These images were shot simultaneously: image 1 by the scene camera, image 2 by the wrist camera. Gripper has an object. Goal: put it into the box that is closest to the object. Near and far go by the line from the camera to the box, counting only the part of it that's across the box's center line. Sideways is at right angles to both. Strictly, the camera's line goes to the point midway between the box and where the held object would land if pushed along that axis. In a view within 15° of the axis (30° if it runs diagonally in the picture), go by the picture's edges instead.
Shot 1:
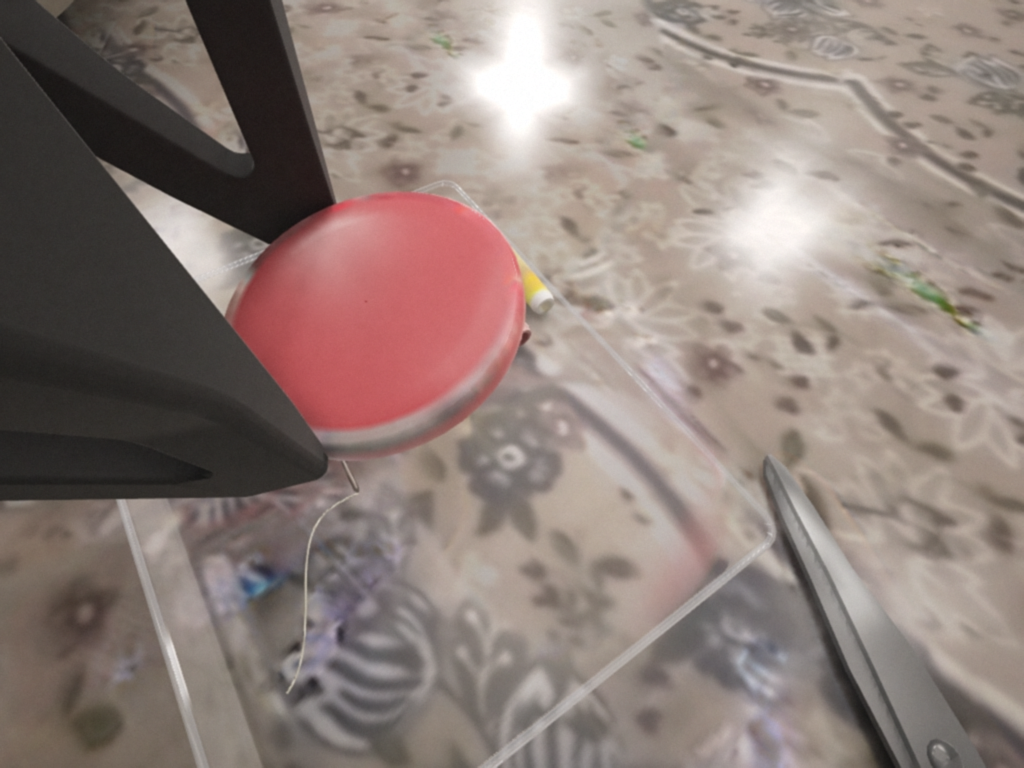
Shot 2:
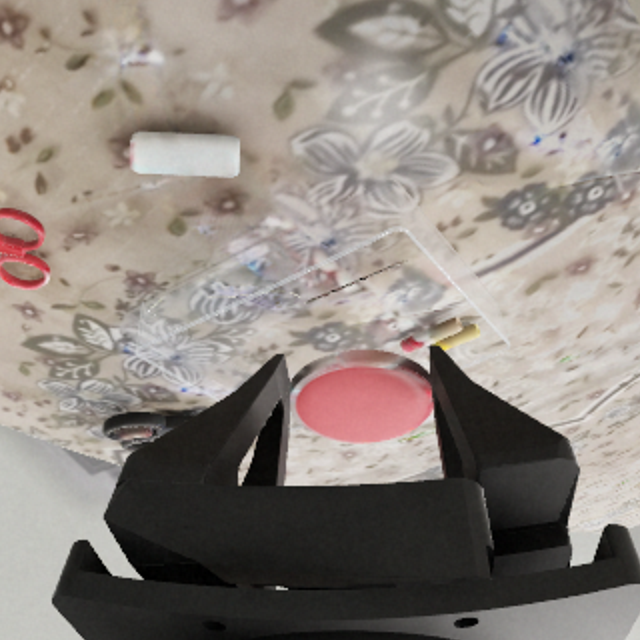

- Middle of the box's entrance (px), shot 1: (389, 420)
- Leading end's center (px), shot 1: (378, 321)
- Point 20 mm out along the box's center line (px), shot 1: (366, 352)
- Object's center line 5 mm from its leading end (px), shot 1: (367, 303)
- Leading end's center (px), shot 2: (361, 393)
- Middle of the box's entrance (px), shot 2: (328, 355)
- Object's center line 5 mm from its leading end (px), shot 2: (362, 405)
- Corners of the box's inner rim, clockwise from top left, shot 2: (133, 352), (401, 227), (510, 347), (284, 432)
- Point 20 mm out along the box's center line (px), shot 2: (333, 408)
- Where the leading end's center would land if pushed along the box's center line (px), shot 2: (356, 353)
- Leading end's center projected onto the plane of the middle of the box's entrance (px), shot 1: (393, 375)
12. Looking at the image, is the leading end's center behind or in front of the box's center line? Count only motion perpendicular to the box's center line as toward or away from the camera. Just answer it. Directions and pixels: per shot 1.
Behind
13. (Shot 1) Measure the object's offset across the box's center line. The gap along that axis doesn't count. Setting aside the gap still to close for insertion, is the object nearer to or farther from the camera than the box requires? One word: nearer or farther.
farther
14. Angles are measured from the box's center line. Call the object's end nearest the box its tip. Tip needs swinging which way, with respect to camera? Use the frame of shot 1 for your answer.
Toward the camera.
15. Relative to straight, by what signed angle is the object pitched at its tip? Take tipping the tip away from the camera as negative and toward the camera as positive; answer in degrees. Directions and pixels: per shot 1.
-2°
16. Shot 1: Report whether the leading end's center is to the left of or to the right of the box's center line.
Right
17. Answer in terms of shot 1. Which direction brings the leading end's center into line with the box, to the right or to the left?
Left
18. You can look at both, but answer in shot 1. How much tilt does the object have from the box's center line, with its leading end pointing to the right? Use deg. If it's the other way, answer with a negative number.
10
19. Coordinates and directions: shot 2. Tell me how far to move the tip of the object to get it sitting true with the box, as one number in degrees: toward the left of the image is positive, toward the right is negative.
4°
